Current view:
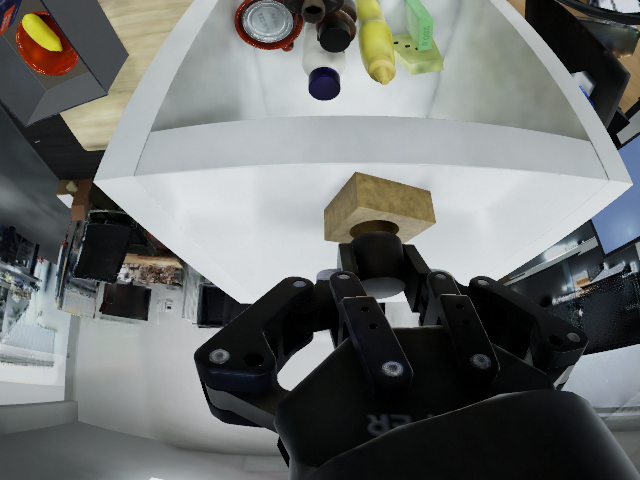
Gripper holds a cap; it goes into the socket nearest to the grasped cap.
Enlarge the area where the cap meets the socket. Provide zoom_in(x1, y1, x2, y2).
zoom_in(280, 150, 460, 330)
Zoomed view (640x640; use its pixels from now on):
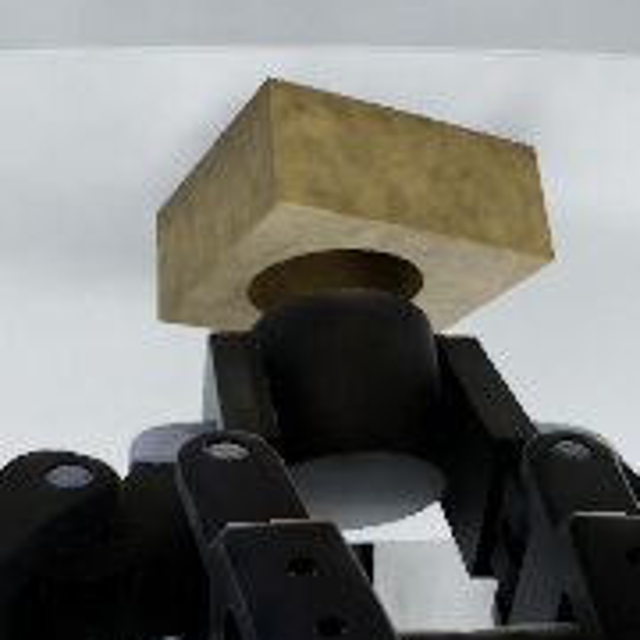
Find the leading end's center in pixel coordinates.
(338,342)
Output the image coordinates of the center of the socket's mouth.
(335,289)
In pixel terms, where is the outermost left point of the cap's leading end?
(242,350)
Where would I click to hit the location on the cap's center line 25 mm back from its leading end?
(350,486)
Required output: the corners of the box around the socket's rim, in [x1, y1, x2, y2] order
[246, 248, 424, 324]
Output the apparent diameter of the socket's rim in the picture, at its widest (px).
178 px
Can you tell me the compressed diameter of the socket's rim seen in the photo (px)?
74 px
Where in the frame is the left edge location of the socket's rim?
(245,296)
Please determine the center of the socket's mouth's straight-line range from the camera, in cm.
19.3 cm
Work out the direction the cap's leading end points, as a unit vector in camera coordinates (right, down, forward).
[0.02, -0.83, 0.56]
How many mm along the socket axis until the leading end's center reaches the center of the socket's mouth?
15.5 mm
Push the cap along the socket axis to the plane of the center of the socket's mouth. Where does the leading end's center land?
(331,254)
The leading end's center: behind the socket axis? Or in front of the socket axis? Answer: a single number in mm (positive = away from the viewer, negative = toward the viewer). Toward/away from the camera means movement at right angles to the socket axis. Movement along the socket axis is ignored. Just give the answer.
-14.1
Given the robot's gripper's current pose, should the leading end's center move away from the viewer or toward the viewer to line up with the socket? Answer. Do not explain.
Away
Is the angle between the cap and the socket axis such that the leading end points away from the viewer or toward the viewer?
Away
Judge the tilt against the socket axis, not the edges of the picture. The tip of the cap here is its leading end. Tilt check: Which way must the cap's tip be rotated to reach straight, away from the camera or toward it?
The tip must be rotated 11.0° toward the camera.
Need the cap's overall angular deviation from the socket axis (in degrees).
11.0 deg
